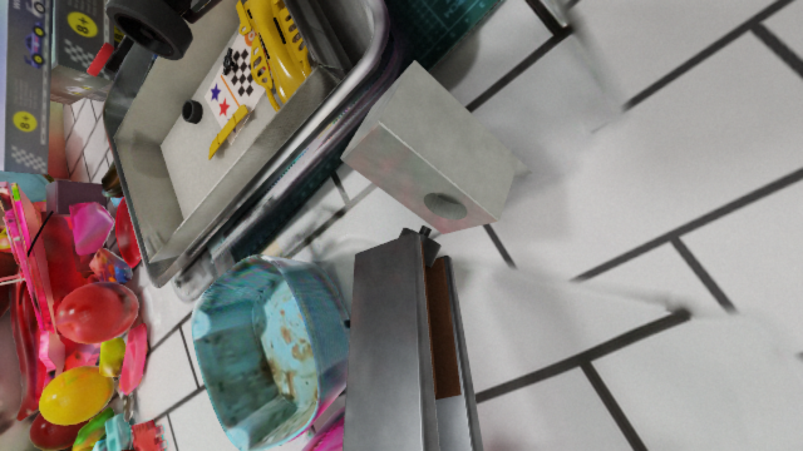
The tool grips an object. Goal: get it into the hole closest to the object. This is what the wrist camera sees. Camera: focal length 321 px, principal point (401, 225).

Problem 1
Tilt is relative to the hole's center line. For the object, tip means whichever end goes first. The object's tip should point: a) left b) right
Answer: a
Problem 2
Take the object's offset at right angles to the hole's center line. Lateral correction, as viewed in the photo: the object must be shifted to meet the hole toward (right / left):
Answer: Right
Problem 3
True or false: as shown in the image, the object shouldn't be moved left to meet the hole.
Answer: True
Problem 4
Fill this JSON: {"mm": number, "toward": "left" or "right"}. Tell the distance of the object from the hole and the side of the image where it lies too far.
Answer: {"mm": 3, "toward": "left"}
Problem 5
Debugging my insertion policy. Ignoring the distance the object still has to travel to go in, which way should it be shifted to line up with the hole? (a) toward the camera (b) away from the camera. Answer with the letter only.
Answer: a
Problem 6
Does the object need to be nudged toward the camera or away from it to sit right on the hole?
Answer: Toward it
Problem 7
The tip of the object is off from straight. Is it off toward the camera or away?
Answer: toward
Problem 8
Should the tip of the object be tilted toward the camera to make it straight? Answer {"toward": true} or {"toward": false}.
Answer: {"toward": false}
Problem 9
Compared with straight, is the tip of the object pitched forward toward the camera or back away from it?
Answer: The tip is pitched forward toward the camera.
